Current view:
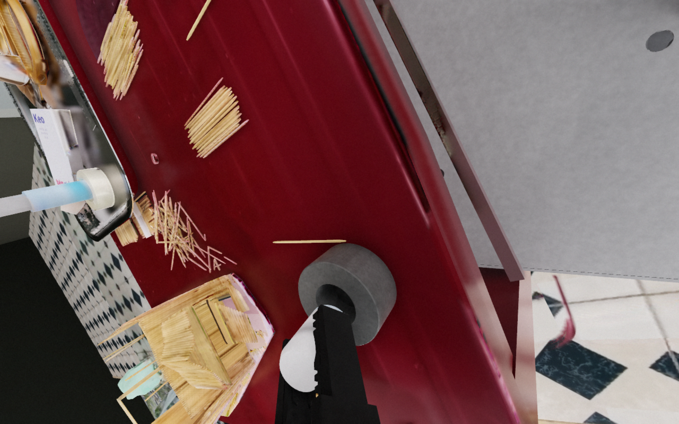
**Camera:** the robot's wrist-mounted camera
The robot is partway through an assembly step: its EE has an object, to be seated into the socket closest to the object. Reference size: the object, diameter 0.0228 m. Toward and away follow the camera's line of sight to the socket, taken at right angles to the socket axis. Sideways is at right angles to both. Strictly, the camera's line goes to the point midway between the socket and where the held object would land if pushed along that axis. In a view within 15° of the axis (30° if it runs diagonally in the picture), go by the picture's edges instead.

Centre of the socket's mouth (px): (334,305)
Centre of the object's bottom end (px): (330,325)
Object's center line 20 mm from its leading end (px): (312,351)
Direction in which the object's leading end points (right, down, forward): [0.37, -0.21, 0.91]
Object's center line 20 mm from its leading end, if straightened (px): (306,353)
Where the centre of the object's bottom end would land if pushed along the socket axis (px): (340,313)
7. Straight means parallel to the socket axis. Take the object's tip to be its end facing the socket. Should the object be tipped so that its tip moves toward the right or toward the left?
Its tip should move toward the right.
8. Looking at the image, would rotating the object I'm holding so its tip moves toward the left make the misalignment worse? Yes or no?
Yes
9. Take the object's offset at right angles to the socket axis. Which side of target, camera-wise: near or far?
Far.
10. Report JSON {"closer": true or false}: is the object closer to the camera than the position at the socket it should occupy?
{"closer": false}
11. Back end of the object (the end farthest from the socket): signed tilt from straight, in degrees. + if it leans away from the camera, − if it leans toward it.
-12.1°
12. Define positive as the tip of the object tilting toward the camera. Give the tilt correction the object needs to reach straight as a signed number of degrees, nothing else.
12.1
